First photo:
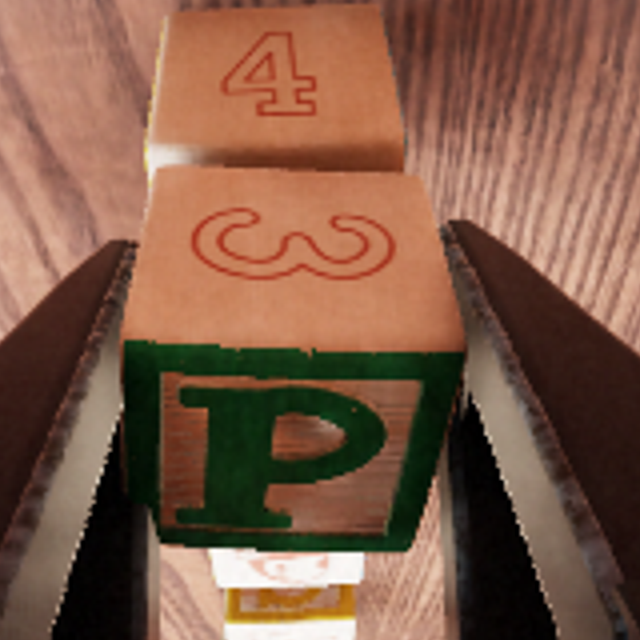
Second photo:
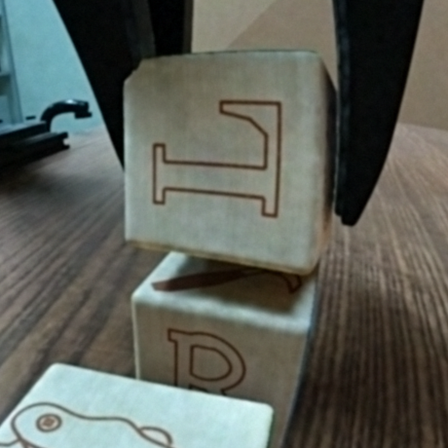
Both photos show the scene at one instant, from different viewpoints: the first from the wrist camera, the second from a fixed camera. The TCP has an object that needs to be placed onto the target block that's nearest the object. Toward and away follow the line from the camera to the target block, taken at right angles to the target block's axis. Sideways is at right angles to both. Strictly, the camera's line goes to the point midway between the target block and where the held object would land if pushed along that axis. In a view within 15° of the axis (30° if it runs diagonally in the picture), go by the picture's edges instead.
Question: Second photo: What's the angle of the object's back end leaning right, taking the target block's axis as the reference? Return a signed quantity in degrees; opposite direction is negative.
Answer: 2.1
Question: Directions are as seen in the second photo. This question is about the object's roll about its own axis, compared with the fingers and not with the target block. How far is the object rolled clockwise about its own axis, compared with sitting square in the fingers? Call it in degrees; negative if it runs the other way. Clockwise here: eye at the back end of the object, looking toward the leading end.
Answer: 6.2
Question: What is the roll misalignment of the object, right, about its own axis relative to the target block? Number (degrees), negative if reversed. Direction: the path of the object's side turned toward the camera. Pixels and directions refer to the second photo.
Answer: -5.3
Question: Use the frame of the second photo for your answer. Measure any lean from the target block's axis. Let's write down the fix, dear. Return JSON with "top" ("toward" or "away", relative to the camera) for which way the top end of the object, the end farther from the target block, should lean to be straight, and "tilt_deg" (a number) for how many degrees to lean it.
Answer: {"top": "toward", "tilt_deg": 10.6}
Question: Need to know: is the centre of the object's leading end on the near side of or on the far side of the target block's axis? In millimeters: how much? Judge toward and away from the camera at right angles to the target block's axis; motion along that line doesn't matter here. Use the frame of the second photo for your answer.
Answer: 0.4 mm to the near side
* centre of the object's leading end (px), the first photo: (281, 274)
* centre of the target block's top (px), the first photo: (279, 240)
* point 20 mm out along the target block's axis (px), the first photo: (281, 374)
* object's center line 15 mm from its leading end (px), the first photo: (282, 360)
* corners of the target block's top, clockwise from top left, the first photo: (141, 150), (410, 140), (394, 313), (167, 320)
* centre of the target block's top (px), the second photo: (237, 268)
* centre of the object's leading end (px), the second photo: (239, 242)
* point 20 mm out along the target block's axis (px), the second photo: (239, 157)
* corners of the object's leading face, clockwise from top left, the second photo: (121, 246), (193, 221), (330, 242), (311, 279)
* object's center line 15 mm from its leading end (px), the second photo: (243, 156)
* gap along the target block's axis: 5.1 mm
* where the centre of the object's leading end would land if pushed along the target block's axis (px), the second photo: (237, 269)
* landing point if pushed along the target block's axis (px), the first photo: (280, 242)
